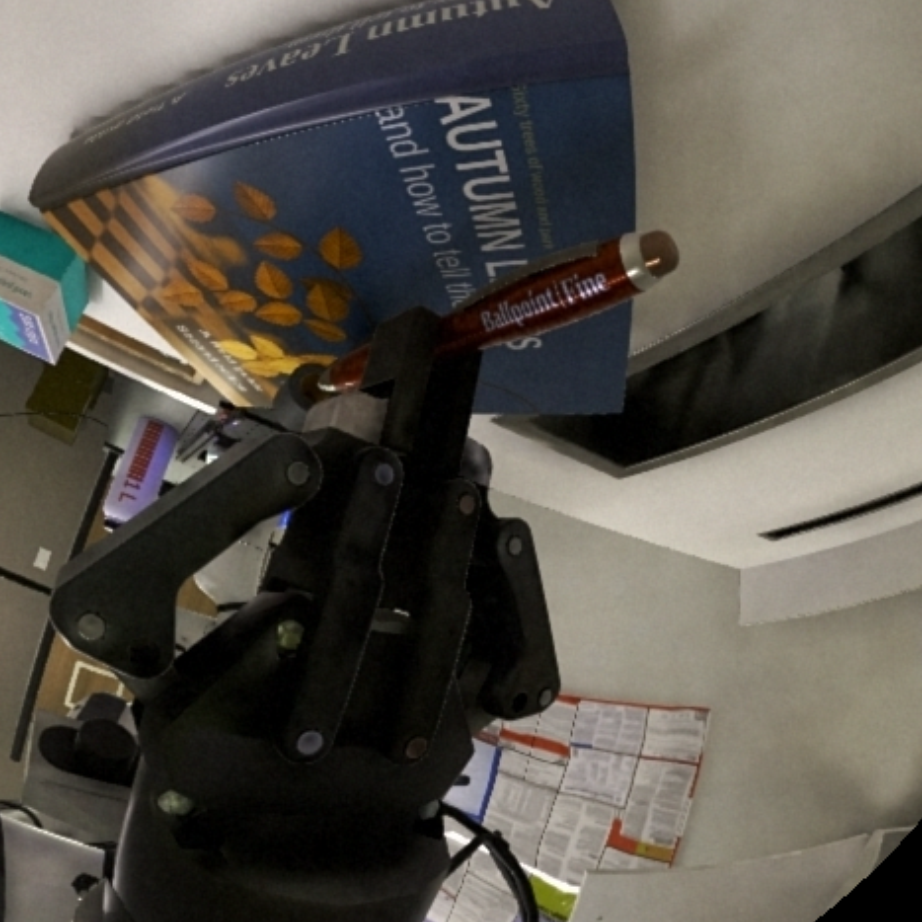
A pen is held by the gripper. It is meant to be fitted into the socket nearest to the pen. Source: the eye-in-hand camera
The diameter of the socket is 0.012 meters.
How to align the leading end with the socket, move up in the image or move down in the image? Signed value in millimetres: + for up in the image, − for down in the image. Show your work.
Leading end at (322, 383), socket at (315, 387)
Gap along the axis ≈ 10.5 mm
Pushed straight in, it lands at (313, 393)
Its miss has a component of 5.9 px down in the image
Scale that way ≈ 2.41 px/mm
Offset = 5.9 / 2.41 = 2.4 mm
Final answer: 2.4

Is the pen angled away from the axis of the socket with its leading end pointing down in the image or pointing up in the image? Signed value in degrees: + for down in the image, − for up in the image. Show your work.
Leading end at (322, 383)
50 mm back along its center line: (398, 354)
If it were straight, that would be at (380, 322)
The difference has a component of 27.0 px down in the image
At about 3.11 px/mm, that's 27.0 / 3.11 = 8.7 mm
Its tail end leans asin(8.7 / 50) = 10° that way, so its leading end points up in the image
Final answer: -10

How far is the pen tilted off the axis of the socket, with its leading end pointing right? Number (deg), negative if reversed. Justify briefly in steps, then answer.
Leading end at (322, 383)
50 mm back along its center line: (398, 354)
If it were straight, that would be at (380, 322)
The difference has a component of 18.9 px right
At about 3.18 px/mm, that's 18.9 / 3.18 = 5.9 mm
Its tail end leans asin(5.9 / 50) = 7° that way, so its leading end points left
Final answer: -7

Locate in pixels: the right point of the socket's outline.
(330, 390)

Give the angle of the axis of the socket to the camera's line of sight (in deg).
28 degrees

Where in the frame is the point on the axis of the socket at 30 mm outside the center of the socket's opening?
(344, 357)
